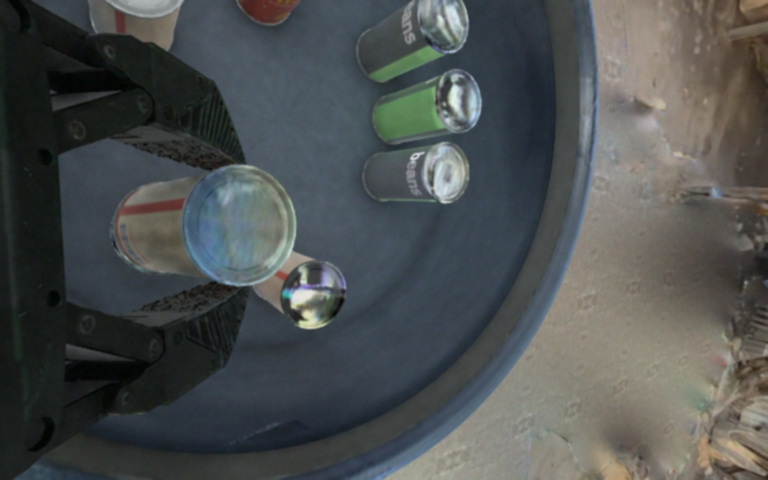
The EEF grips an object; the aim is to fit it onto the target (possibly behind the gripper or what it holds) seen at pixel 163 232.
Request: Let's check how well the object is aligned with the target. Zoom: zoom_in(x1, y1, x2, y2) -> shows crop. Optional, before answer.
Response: zoom_in(50, 150, 270, 370)
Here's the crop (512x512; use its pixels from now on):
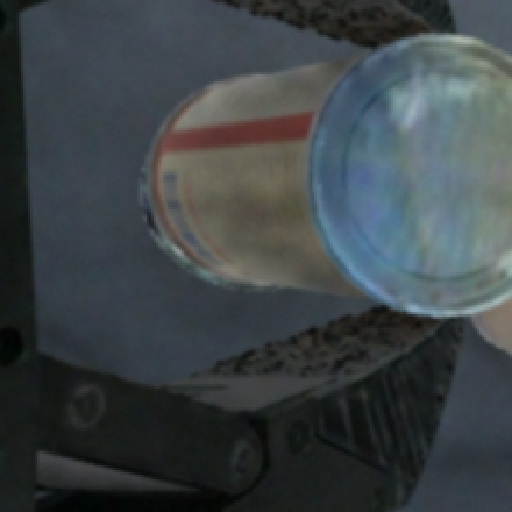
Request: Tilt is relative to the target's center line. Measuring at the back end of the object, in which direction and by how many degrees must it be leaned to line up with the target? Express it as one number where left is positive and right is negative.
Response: +16°
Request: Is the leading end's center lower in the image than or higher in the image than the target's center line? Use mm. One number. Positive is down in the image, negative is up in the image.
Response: -3.3
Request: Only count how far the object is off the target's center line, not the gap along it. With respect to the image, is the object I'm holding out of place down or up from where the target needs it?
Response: up
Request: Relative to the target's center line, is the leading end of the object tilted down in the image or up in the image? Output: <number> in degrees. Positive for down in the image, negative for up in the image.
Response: 4
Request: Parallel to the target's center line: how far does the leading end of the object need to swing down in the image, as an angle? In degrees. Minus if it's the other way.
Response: -4
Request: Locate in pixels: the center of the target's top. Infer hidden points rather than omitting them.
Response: [263, 191]
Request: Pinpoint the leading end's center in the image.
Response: [268, 180]
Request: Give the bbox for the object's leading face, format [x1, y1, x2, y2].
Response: [145, 75, 371, 285]
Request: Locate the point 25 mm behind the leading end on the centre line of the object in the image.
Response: [311, 179]
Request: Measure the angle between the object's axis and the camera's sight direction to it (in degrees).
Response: 20°
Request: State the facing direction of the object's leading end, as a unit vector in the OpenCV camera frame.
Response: [-0.76, -0.01, 0.65]
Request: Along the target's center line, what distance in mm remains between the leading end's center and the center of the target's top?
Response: Hard to tell from nearly end-on: probably 0 to 15 mm. A look from the side would help.
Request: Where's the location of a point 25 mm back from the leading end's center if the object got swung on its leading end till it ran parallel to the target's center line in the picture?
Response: [276, 189]
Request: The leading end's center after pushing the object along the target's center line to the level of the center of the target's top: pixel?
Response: [265, 177]
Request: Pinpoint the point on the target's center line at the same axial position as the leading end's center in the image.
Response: [266, 194]
